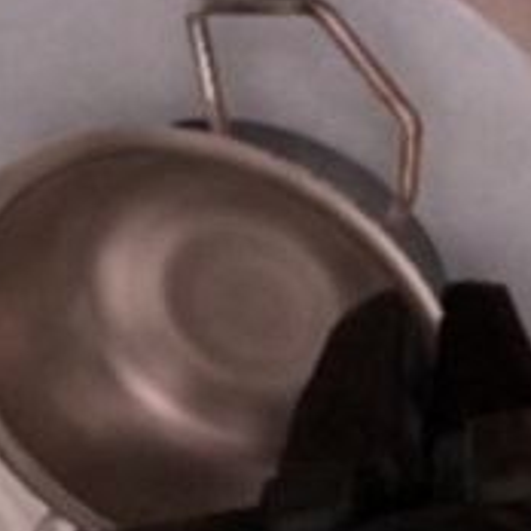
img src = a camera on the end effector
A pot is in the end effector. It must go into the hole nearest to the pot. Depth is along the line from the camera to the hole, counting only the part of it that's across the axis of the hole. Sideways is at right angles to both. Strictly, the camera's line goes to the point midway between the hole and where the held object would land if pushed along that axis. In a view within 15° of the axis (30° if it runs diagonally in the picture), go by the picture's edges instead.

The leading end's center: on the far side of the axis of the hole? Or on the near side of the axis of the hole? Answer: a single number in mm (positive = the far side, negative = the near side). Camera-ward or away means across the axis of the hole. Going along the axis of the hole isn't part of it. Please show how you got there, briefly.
Leading end at (255, 305), hole at (263, 289)
Gap along the axis ≈ 6.0 mm
Pushed straight in, it lands at (264, 287)
Its miss has a component of 2.5 px to the near side
Scale that way ≈ 3.58 px/mm
Offset = 2.5 / 3.58 = 0.7 mm
Answer: -0.7
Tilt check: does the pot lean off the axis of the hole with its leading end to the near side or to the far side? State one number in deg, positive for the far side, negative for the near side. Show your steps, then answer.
If it were straight, the pot would be seen about 45° from end-on
It's seen about 37° from end-on
Its back end leans 45 - 37 = 8° to the near side, so its leading end points to the far side
Answer: +8
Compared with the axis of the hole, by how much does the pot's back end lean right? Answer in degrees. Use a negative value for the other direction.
-5
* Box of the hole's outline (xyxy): [77, 119, 450, 423]
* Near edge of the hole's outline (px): (334, 147)
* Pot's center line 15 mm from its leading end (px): (227, 346)
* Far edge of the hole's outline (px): (208, 400)
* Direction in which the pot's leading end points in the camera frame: [0.17, -0.50, 0.85]
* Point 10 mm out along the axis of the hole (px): (247, 321)
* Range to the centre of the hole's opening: 20.1 cm
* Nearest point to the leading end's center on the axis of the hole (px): (254, 308)
